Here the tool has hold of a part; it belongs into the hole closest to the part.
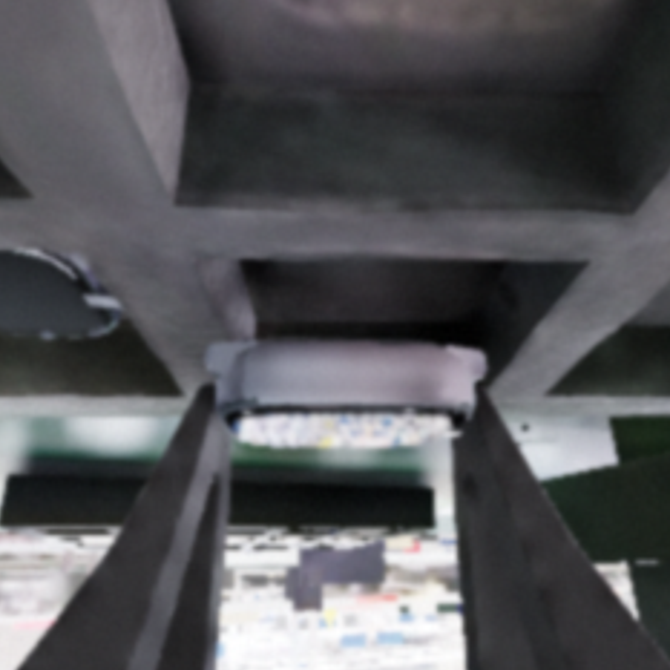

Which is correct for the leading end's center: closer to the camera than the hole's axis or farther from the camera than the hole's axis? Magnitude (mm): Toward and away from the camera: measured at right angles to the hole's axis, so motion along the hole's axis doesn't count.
Farther, 0.2 mm

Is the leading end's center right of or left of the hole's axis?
Left

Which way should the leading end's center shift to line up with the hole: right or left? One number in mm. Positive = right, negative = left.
+7.0

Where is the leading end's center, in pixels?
[343, 361]

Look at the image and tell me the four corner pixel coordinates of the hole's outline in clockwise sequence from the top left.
[186, 255], [592, 259], [483, 395], [251, 397]

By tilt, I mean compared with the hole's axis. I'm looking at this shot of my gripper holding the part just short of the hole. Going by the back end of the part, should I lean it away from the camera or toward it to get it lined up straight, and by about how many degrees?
Toward the camera, 5°

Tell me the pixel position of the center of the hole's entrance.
[378, 346]

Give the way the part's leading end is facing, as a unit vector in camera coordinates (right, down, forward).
[-0.02, -0.96, 0.27]

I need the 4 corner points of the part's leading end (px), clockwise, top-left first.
[234, 328], [464, 335], [419, 385], [248, 382]

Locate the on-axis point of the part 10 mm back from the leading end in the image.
[344, 411]

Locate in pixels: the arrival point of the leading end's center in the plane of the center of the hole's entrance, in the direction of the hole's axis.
[343, 347]

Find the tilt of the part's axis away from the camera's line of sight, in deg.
71°

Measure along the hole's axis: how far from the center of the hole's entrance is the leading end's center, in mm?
3.1 mm

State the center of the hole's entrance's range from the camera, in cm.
10.2 cm
